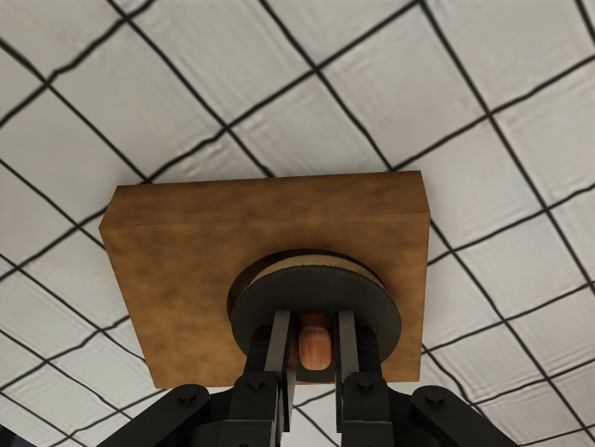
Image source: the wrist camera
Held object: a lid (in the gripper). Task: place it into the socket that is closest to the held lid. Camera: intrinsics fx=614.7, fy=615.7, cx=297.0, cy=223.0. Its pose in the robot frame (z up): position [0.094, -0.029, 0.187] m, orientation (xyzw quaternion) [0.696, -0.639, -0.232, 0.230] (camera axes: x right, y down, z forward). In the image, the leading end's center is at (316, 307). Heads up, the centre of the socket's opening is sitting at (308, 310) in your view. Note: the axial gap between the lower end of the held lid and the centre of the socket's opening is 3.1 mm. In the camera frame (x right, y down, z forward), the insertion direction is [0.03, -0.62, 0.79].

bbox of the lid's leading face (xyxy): [244, 252, 389, 354]
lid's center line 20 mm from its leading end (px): (315, 350)
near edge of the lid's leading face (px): (317, 252)
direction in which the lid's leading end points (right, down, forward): [0.05, -0.62, 0.78]
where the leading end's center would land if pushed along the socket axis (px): (316, 301)
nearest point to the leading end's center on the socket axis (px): (308, 316)
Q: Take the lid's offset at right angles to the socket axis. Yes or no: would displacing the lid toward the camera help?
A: No
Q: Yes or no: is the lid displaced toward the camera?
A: Yes
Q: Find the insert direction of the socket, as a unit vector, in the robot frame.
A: [0.00, 0.00, -1.00]
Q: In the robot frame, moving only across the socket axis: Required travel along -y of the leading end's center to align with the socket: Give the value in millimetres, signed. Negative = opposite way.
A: -2.5
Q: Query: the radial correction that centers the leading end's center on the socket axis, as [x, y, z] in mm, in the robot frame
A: [-5.3, 2.5, 0.0]
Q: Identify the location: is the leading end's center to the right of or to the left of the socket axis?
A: right
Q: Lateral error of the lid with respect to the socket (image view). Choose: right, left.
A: Right
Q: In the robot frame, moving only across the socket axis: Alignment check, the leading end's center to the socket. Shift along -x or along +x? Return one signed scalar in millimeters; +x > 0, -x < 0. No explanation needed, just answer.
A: -5.3
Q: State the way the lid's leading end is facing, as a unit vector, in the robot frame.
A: [0.01, -0.02, -1.00]
